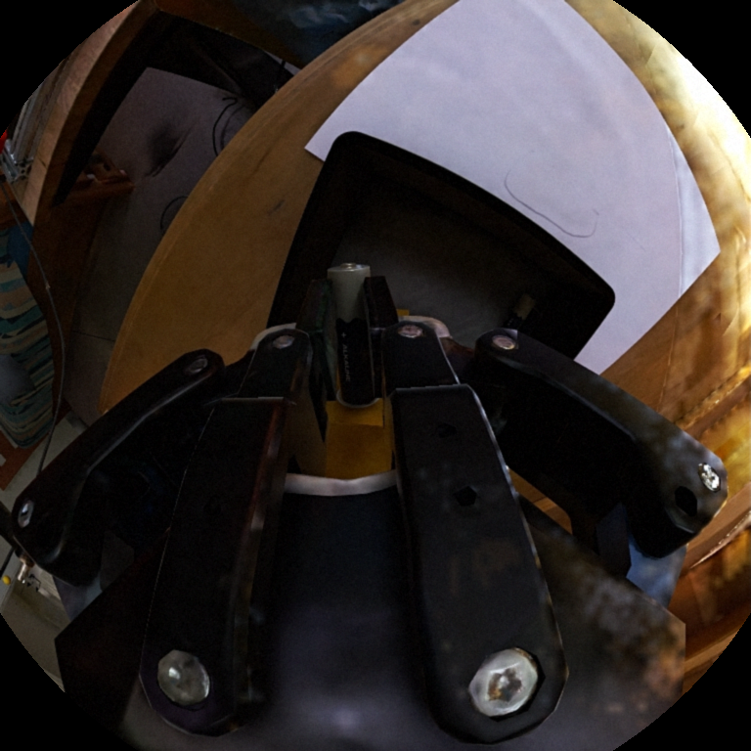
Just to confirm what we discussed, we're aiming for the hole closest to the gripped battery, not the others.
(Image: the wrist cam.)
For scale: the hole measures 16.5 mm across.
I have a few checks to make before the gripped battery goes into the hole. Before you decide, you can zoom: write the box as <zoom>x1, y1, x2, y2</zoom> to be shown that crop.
<zoom>260, 260, 450, 450</zoom>
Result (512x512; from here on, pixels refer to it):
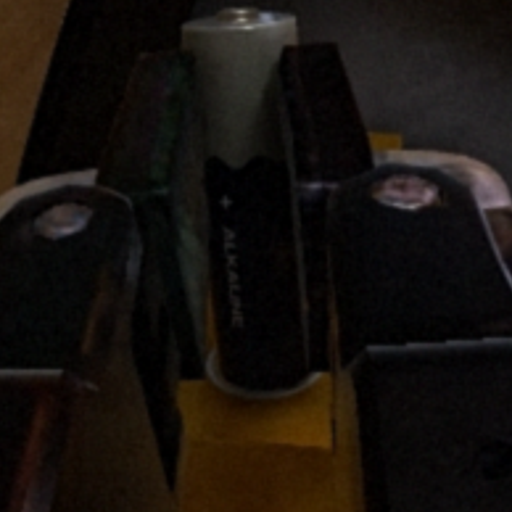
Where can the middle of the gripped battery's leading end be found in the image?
(267, 366)
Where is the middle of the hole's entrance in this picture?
(266, 360)
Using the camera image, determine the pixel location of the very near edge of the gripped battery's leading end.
(269, 392)
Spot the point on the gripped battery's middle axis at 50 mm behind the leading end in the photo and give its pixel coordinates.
(237, 12)
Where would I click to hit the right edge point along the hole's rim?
(320, 356)
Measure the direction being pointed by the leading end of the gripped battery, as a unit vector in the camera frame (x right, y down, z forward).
[0.05, 0.89, 0.45]
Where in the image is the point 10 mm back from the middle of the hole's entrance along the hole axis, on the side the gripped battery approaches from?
(261, 305)
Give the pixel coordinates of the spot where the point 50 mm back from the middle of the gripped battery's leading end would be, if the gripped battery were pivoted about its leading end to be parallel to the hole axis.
(241, 20)
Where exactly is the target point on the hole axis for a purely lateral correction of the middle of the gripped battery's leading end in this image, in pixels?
(264, 346)
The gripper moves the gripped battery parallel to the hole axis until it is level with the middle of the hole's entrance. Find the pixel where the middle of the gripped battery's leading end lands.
(268, 380)
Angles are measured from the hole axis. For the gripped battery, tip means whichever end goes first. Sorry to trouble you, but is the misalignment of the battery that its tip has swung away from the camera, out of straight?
No
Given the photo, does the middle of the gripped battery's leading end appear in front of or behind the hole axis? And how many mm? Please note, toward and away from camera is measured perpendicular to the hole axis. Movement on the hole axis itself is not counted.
In front, 4.9 mm
